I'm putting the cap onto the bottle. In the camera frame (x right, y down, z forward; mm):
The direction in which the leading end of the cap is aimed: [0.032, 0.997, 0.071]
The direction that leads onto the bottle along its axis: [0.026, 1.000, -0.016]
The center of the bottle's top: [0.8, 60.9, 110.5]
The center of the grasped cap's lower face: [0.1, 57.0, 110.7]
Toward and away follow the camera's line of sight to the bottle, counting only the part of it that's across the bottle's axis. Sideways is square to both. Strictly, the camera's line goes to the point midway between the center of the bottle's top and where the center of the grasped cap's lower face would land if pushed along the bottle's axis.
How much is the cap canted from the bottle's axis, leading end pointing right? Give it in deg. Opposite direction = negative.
0.4

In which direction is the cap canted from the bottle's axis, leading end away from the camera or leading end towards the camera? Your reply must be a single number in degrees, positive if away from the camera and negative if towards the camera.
5.0

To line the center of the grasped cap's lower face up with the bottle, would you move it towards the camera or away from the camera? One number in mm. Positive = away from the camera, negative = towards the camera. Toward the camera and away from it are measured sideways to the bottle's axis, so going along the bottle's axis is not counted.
-0.2

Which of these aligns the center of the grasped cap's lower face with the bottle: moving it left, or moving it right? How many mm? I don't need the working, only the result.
0.6 mm right
